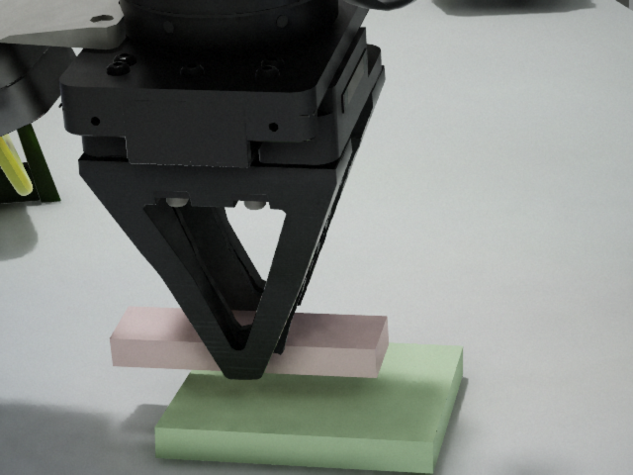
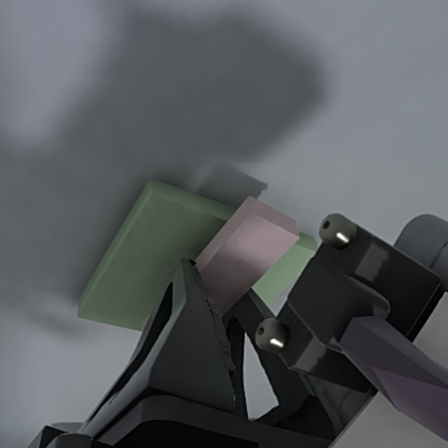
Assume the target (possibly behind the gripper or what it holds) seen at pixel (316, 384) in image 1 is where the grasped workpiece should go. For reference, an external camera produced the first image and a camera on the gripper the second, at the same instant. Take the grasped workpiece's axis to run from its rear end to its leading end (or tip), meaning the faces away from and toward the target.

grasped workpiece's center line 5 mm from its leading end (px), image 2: x=211, y=287
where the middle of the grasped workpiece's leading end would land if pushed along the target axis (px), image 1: x=251, y=386
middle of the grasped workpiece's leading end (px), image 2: x=211, y=277
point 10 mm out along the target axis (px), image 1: x=315, y=351
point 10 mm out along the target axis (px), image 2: x=197, y=307
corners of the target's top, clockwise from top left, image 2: x=150, y=193, x=322, y=252, x=224, y=348, x=76, y=317
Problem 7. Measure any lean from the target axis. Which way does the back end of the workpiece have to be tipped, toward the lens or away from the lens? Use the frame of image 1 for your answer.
Away from the lens
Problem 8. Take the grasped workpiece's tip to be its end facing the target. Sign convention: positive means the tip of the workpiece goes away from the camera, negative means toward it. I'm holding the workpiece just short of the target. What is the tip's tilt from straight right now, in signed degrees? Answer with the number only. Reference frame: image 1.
9
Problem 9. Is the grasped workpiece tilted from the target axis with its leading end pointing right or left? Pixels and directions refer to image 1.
right
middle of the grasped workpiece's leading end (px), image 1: x=251, y=355
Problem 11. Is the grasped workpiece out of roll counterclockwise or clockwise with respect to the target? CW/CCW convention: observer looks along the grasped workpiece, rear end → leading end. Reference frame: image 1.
clockwise
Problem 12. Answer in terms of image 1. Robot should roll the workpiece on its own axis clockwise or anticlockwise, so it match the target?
anticlockwise
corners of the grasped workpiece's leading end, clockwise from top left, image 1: x=131, y=333, x=389, y=343, x=377, y=378, x=112, y=366
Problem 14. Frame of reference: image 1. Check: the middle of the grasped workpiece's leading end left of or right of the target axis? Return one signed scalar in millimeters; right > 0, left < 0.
-18.3
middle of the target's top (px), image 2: x=194, y=287
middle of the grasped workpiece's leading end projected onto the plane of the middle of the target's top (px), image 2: x=208, y=258
